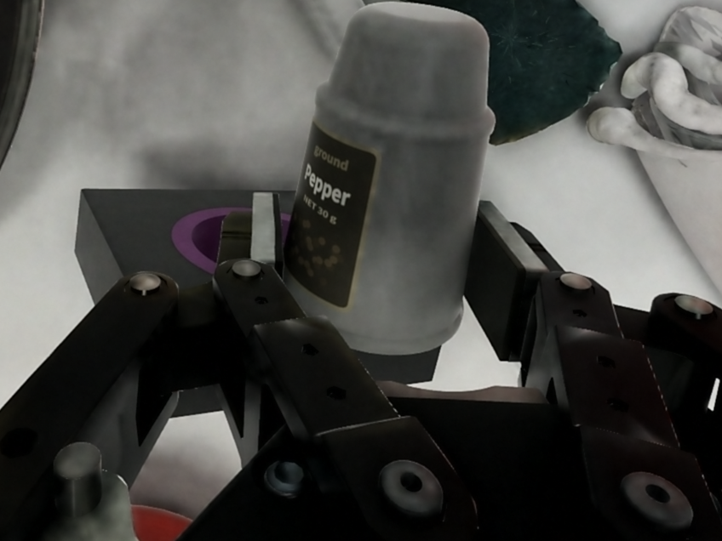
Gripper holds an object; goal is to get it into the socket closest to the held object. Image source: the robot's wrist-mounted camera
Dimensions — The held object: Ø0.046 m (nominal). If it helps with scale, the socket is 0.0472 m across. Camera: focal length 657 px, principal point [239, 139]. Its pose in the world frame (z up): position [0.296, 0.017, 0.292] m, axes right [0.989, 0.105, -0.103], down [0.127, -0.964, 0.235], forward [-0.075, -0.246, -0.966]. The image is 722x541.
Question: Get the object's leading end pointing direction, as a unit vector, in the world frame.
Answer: [0.00, -0.99, -0.14]
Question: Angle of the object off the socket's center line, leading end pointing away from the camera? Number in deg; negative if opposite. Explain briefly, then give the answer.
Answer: If it were straight, the object would be seen about 65° from end-on
It's seen about 56° from end-on
Its back end leans 65 - 56 = 9° toward the camera, so its leading end points away from the camera
Answer: 9
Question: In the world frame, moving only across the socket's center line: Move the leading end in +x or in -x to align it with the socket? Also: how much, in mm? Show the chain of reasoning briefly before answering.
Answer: Move right ≈ -28.3 mm, along [0.99, -0.05, 0.09]
Move away from the camera ≈ 29.2 mm, along [0.09, 0.00, -1.00]
x: -28.3 × 0.99 + 29.2 × 0.09 = -25.4 mm
Answer: -x, 25.4 mm
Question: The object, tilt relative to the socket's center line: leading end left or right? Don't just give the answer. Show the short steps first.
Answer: Leading end at [366, 292]
50 mm back along its center line: [403, 104]
If it were straight, that would be at [411, 98]
The difference has a component of 9.4 px left
At about 4.54 px/mm, that's 9.4 / 4.54 = 2.1 mm
Its back end leans asin(2.1 / 50) = 2° that way, so its leading end points right
Answer: Right
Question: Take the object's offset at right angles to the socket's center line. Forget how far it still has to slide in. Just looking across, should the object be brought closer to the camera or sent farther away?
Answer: farther away
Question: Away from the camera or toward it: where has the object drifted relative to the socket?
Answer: Toward it
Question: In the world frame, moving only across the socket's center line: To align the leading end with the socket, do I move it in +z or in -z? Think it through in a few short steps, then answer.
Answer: Move right ≈ -28.3 mm, along [0.99, -0.05, 0.09]
Move away from the camera ≈ 29.2 mm, along [0.09, 0.00, -1.00]
z: -28.3 × 0.09 + 29.2 × -1.0 = -31.7 mm
Answer: -z
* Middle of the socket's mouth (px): [269, 244]
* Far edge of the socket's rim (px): [279, 218]
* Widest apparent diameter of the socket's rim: 158 px
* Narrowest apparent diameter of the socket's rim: 63 px
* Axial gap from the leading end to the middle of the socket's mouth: 5.7 mm
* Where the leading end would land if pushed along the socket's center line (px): [361, 313]
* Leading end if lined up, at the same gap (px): [272, 227]
